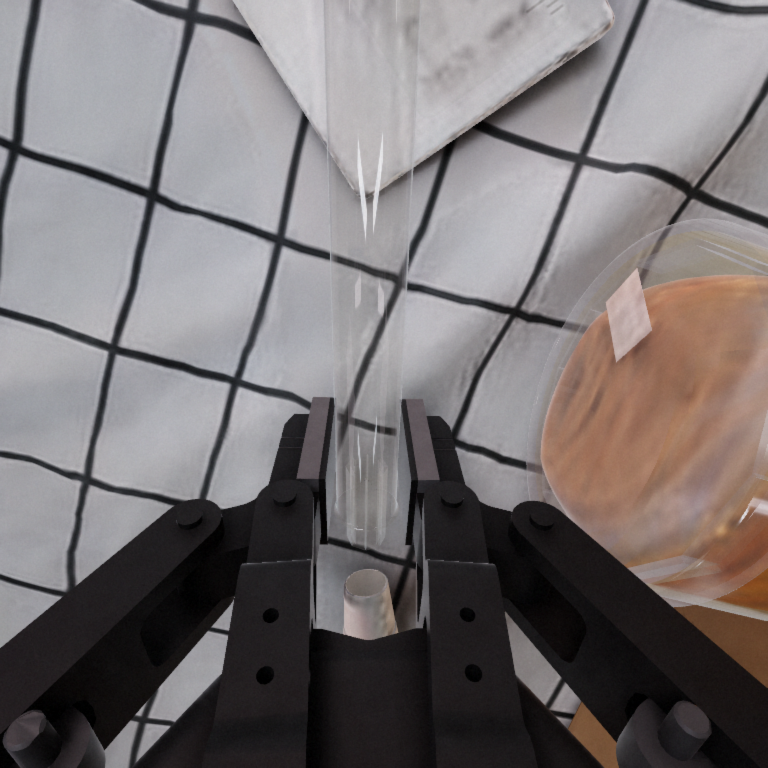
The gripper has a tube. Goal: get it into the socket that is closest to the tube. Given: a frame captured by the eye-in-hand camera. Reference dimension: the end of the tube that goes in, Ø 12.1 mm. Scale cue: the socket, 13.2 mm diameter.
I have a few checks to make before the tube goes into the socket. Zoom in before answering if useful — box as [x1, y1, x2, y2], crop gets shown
[200, 400, 480, 680]
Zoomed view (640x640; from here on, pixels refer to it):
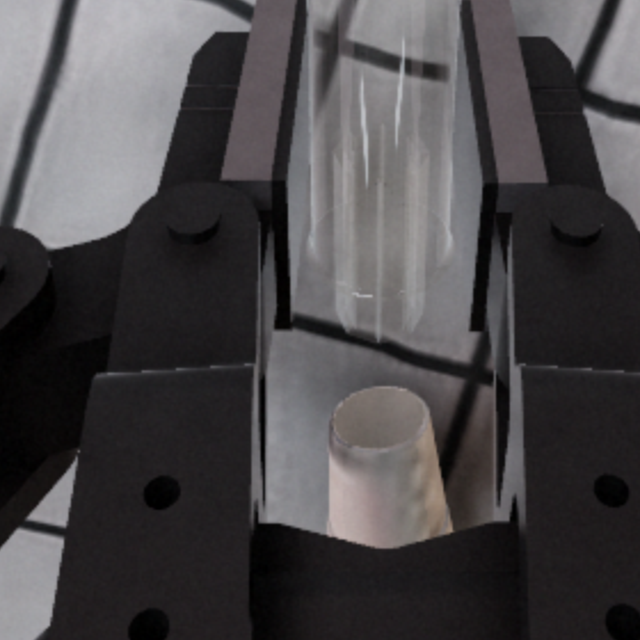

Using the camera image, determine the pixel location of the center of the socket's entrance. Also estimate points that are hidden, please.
[379, 417]

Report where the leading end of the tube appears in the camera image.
[379, 309]

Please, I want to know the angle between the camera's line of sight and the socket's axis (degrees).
52

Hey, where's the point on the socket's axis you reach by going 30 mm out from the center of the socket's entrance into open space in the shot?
[362, 234]

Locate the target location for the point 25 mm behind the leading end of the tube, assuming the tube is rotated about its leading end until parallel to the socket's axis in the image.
[365, 155]

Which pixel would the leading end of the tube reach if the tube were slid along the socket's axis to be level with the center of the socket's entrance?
[386, 391]

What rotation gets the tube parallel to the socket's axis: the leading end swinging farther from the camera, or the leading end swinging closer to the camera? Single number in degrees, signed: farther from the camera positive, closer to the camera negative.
-13

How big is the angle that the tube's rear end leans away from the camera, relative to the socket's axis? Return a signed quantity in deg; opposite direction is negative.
-13

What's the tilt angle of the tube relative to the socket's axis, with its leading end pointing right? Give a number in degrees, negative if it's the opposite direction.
-4

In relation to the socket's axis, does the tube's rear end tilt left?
no

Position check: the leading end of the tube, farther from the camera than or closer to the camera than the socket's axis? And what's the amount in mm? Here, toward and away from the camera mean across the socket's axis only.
5.6 mm farther

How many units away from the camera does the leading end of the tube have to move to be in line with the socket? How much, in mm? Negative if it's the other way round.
-5.6
